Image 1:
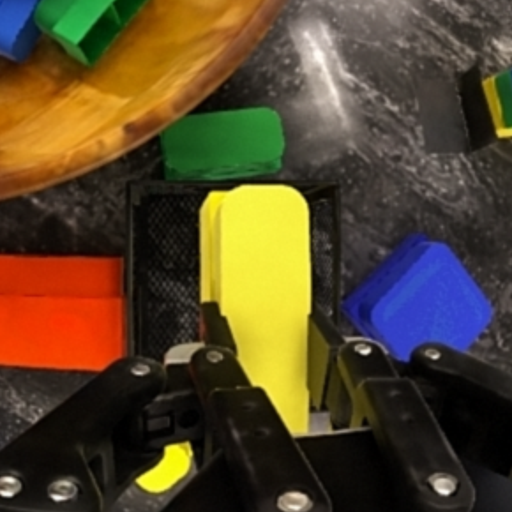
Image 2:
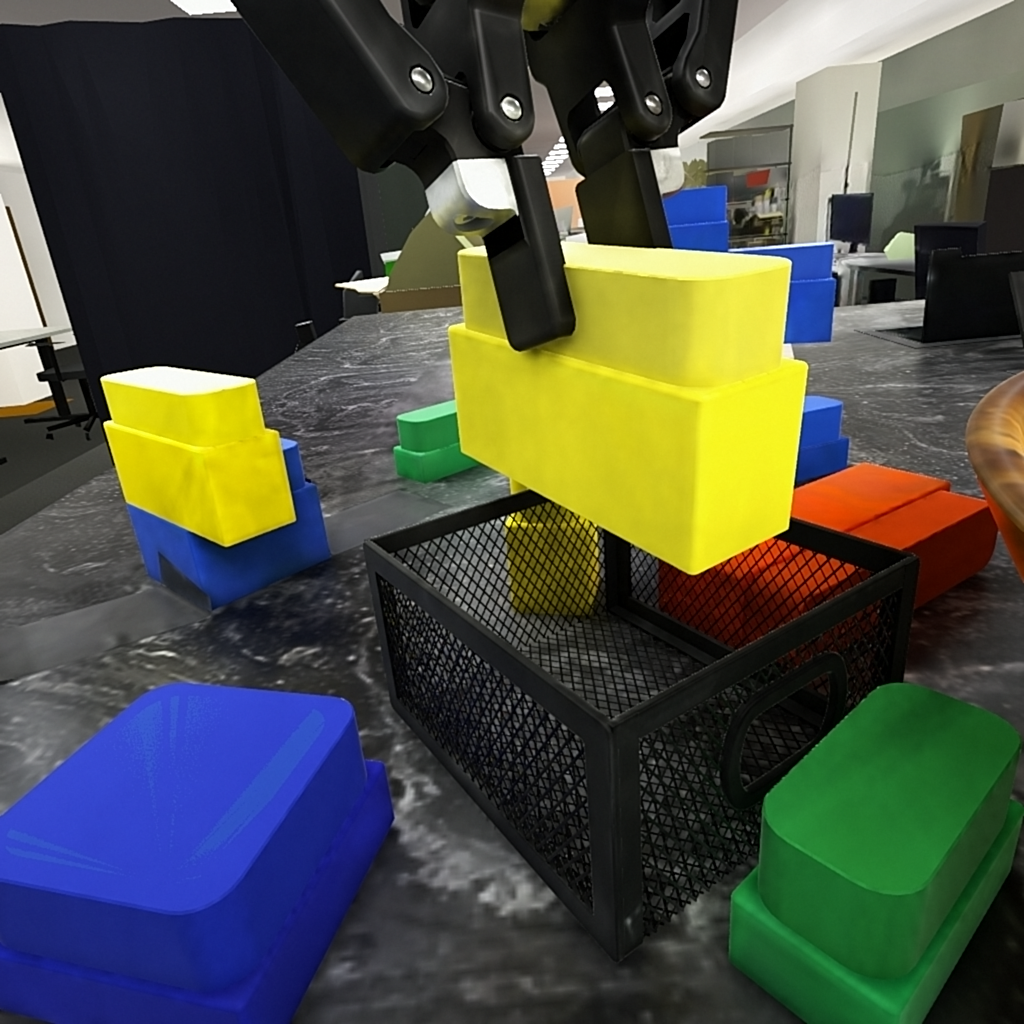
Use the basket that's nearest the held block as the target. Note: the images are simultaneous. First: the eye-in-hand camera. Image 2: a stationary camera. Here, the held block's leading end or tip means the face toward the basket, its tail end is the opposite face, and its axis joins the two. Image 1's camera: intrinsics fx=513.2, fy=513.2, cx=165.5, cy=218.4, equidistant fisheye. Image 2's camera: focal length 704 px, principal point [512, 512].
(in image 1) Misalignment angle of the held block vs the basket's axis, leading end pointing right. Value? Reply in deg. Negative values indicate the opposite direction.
-2.1
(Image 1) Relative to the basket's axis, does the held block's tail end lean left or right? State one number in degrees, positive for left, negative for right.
-2.1
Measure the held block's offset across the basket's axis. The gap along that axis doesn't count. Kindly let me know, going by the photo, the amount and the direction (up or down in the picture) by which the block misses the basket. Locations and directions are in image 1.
Down, 5.8 mm
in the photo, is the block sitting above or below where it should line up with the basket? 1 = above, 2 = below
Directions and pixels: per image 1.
2
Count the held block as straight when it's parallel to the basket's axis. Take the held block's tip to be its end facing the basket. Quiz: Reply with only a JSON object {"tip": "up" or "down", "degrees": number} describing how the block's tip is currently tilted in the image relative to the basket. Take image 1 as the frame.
{"tip": "down", "degrees": 4.3}
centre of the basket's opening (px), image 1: [236, 301]
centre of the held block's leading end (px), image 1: [238, 319]
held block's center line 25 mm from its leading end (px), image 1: [248, 324]
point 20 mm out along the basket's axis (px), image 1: [241, 306]
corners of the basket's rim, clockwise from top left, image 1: [130, 183], [336, 183], [333, 408], [132, 414]
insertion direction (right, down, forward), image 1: [0.02, 0.05, 1.00]
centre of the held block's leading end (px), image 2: [600, 484]
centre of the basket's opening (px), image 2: [613, 548]
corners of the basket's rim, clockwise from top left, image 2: [369, 540], [614, 463], [910, 558], [611, 723]
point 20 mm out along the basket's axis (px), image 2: [611, 478]
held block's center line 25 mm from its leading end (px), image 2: [598, 393]
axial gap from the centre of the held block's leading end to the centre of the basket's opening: 16.6 mm
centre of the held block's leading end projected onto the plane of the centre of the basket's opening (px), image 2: [602, 540]
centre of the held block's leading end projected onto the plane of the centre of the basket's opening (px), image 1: [233, 314]
